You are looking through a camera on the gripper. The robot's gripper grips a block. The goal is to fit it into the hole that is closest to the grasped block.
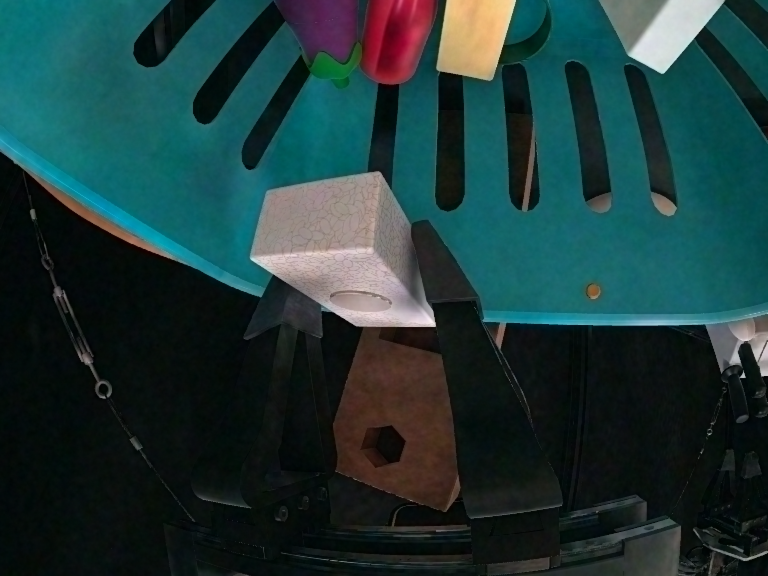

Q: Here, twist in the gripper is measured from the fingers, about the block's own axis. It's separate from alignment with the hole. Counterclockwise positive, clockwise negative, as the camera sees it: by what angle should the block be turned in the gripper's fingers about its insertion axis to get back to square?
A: 9°
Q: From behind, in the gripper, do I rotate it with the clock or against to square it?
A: against
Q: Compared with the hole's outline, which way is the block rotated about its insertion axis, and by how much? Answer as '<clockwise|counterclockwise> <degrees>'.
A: counterclockwise 12
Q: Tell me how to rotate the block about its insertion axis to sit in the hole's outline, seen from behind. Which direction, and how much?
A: Clockwise, 12 degrees
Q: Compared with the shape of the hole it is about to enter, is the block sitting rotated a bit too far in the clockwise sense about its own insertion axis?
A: No
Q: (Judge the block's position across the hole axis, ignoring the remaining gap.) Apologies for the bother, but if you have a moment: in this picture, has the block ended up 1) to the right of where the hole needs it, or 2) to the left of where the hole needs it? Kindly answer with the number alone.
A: 2
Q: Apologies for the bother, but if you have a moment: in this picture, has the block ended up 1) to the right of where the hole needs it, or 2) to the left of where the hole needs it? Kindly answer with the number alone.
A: 2
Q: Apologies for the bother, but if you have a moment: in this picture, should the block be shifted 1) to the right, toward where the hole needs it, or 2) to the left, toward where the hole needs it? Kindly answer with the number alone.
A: 1
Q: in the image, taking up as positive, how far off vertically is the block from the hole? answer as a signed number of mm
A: +4 mm
